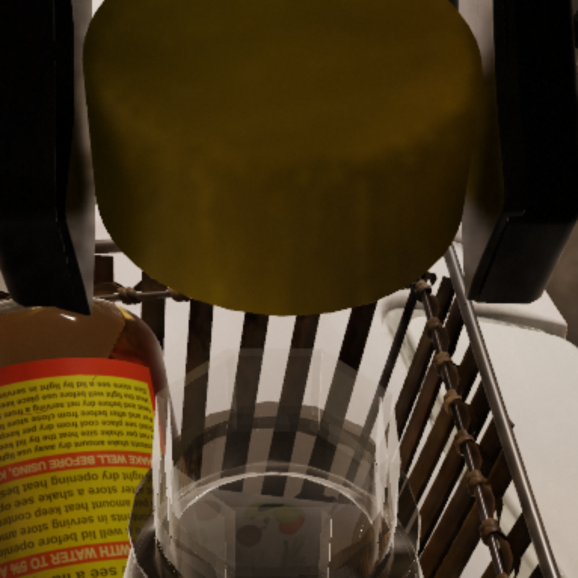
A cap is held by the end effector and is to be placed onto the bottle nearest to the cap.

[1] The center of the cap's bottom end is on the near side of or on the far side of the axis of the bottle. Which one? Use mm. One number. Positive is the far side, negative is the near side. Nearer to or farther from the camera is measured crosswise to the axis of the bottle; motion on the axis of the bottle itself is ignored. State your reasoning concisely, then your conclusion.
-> Bottom at x=281, y=187, bottle at x=276, y=426
Gap along the axis ≈ 32.8 mm
Pushed straight on, it lands at x=280, y=436
Its miss has a component of 9.8 px to the near side
Scale that way ≈ 6.27 px/mm
Offset = 9.8 / 6.27 = 1.6 mm
Final answer: -1.6
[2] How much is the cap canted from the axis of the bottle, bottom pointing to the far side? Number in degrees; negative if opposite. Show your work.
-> Bottom at x=281, y=187
10 mm back along its center line: x=283, y=99
If it were straight, that would be at x=282, y=93
The difference has a component of 6.1 px to the near side
At about 5.87 px/mm, that's 6.1 / 5.87 = 1.0 mm
Its tail end leans asin(1.0 / 10) = 6° that way, so its bottom points to the far side
Final answer: 6
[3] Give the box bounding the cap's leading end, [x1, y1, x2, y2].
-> [96, 78, 463, 317]
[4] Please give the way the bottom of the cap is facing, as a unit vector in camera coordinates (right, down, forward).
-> [-0.07, 0.64, 0.76]
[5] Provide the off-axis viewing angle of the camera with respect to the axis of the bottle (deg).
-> 46
